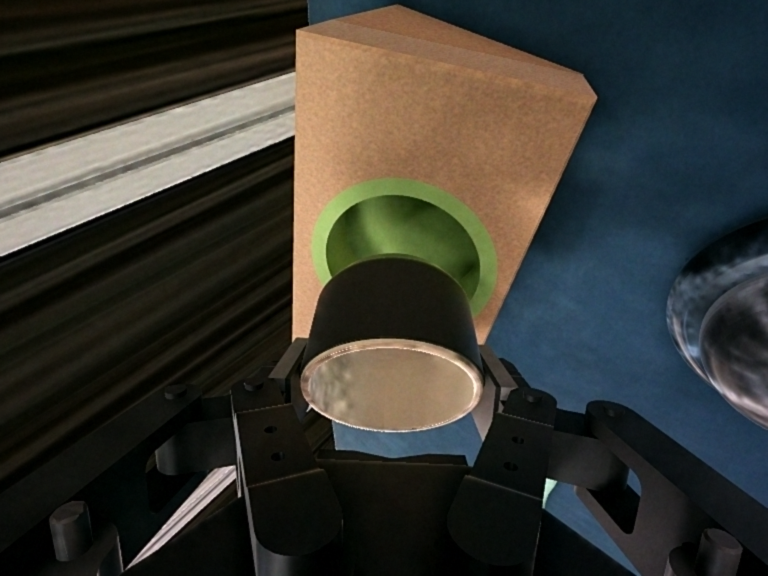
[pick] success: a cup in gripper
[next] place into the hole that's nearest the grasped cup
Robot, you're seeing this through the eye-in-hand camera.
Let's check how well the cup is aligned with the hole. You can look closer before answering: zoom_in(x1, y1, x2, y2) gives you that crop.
zoom_in(220, 190, 570, 540)
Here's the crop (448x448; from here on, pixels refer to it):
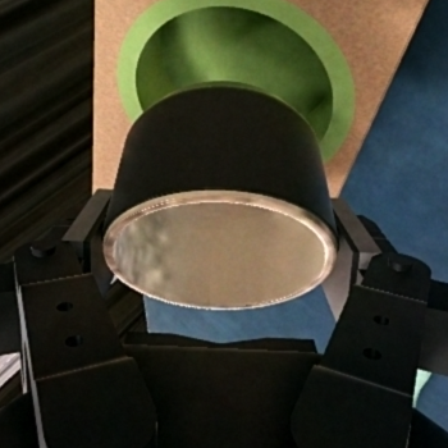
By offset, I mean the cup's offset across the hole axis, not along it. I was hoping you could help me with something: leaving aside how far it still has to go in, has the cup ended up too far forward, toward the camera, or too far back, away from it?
back
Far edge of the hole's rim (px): (206, 167)
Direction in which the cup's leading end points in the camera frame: [0.03, -0.74, 0.67]
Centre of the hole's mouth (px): (230, 99)
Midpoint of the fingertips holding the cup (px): (219, 227)
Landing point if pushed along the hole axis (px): (227, 122)
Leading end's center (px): (221, 137)
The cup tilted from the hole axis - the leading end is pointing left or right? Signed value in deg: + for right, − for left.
-14
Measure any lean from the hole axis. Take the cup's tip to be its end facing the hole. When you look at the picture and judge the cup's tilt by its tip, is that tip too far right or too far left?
The tip is too far left.
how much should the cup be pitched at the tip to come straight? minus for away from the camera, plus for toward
-7°
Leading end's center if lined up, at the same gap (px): (225, 114)
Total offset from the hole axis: 8.9 mm
